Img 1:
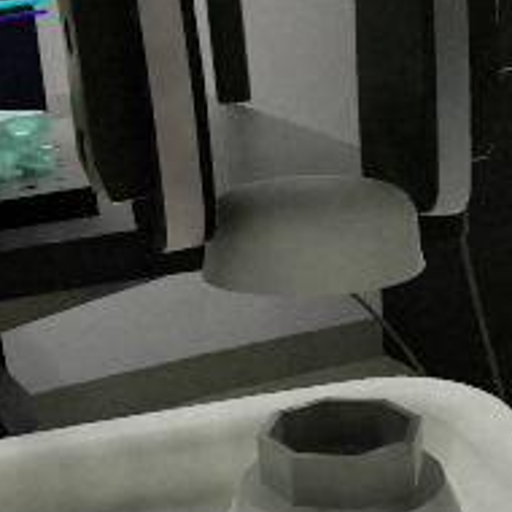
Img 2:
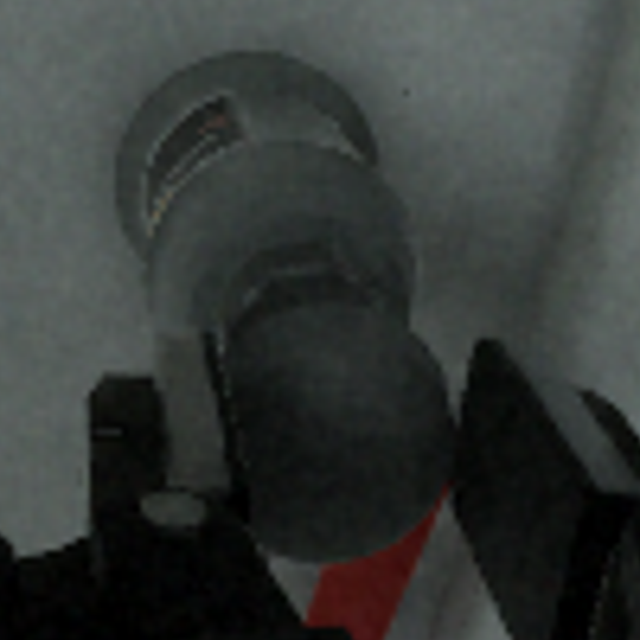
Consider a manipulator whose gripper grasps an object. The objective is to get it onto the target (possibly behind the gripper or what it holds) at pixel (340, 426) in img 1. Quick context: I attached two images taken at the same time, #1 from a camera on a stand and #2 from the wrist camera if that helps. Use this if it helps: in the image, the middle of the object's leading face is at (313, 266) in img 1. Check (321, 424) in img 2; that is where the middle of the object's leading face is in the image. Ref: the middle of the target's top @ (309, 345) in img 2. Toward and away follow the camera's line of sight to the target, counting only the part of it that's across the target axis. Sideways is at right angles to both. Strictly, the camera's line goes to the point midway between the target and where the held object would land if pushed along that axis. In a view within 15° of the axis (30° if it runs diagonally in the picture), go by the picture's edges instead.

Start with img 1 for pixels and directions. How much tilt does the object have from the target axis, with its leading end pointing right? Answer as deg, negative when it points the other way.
-1
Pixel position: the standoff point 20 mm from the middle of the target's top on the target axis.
(332, 290)
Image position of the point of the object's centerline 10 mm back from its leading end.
(309, 193)
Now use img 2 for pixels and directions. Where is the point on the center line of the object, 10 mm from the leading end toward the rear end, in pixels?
(337, 467)
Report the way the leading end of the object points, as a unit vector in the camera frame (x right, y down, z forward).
[0.02, -0.37, 0.93]
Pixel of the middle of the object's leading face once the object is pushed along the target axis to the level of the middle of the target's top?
(292, 339)
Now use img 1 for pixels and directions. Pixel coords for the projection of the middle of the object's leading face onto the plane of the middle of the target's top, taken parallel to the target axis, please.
(323, 427)
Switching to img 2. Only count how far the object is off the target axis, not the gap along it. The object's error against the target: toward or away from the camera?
Toward
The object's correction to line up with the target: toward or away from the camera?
Away
